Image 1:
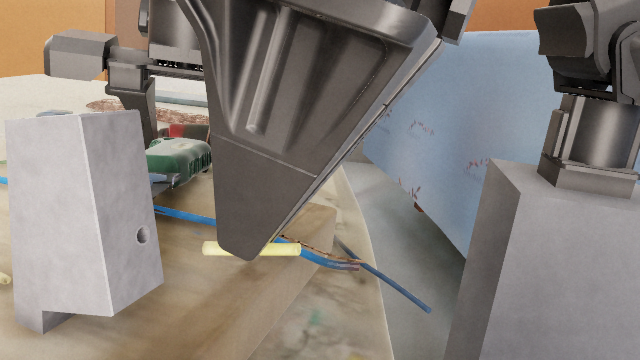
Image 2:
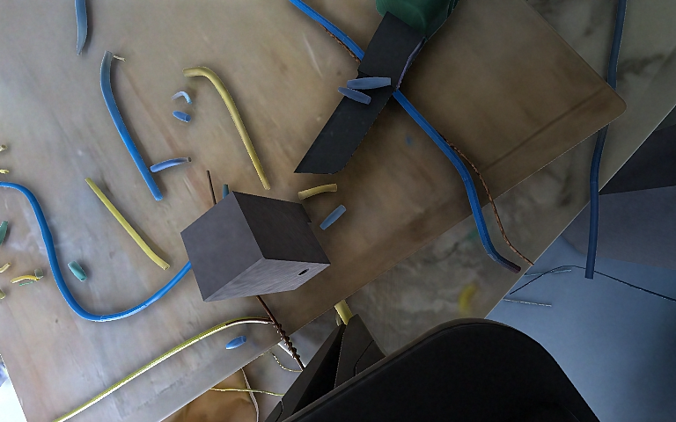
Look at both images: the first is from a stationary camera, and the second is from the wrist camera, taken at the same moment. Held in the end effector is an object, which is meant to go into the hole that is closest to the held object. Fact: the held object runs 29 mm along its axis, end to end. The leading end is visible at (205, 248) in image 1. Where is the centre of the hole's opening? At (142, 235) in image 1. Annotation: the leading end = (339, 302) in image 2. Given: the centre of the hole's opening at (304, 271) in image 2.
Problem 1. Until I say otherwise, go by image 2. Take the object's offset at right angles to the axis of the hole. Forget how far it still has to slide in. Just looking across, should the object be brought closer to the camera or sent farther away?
closer
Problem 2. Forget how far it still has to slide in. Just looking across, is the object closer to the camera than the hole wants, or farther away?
farther away
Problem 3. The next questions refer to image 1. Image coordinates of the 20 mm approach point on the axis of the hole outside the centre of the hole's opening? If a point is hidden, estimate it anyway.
(204, 236)
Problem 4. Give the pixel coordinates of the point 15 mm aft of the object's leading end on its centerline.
(253, 248)
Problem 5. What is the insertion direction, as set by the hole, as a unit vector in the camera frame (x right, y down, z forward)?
[-0.95, 0.02, 0.31]
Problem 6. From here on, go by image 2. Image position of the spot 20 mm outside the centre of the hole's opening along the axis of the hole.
(328, 318)
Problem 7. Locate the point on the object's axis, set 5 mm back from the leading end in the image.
(345, 314)
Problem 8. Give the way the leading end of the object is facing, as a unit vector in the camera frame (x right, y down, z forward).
[-0.51, -0.77, 0.38]
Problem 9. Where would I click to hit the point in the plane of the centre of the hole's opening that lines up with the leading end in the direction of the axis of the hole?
(318, 265)
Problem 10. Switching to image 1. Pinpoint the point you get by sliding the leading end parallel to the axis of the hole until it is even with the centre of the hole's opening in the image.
(155, 246)
